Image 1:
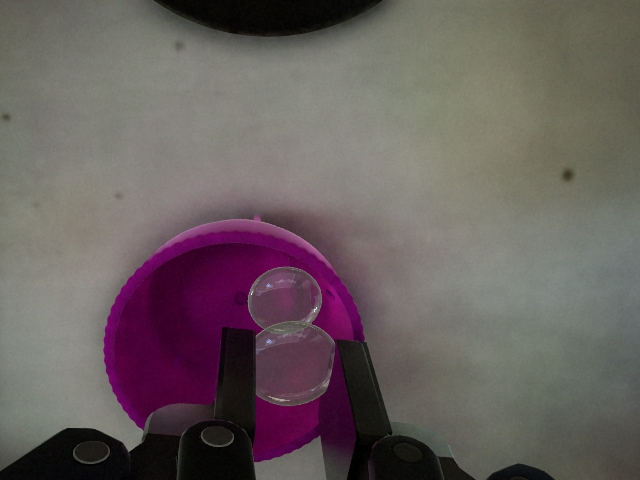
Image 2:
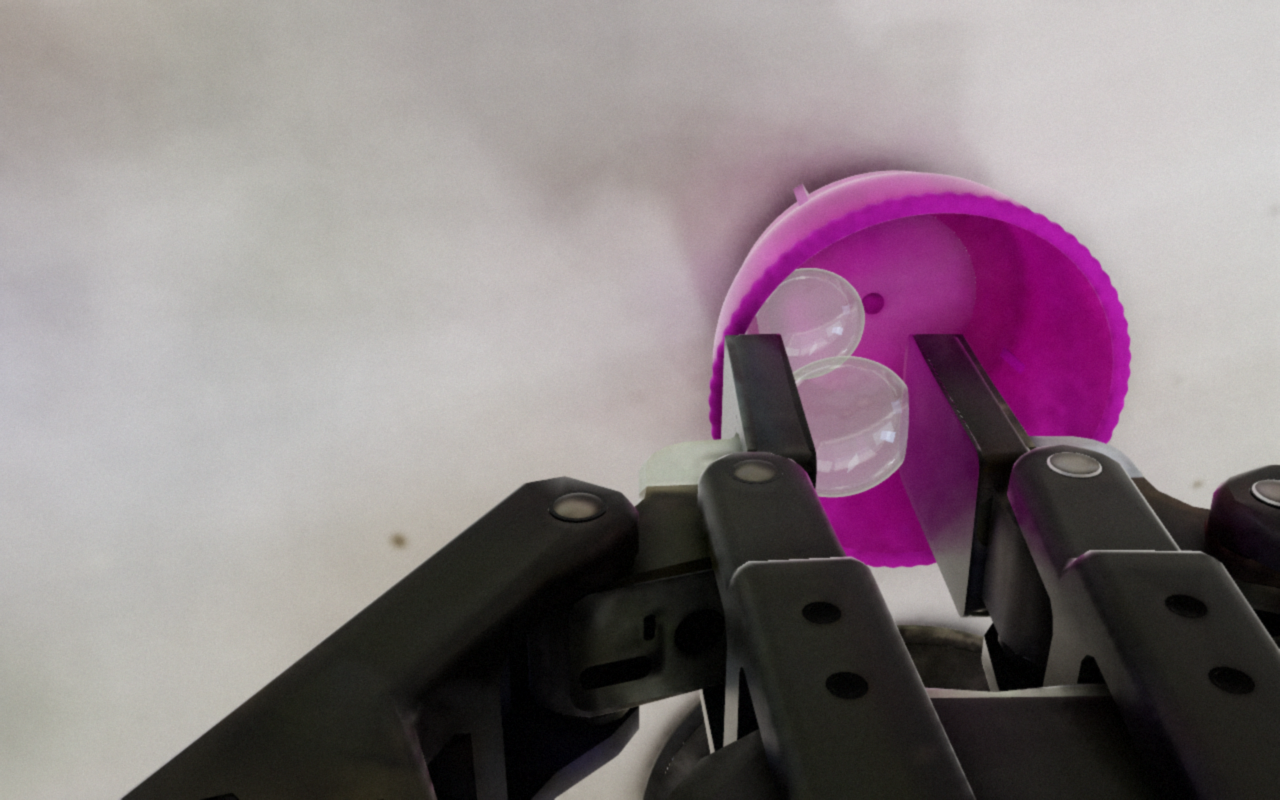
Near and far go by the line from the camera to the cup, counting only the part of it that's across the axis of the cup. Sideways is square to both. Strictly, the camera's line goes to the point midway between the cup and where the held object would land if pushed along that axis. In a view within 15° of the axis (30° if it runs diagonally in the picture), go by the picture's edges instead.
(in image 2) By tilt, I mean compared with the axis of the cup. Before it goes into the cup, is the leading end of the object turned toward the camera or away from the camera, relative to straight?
away
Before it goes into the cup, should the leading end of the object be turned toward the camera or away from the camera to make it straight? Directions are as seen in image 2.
toward
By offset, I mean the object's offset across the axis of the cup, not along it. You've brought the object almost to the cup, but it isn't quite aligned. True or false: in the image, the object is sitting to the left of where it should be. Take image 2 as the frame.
True
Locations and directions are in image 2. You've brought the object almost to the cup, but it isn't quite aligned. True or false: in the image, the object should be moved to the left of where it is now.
False
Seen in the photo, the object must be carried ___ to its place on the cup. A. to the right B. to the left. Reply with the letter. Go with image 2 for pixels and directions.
A
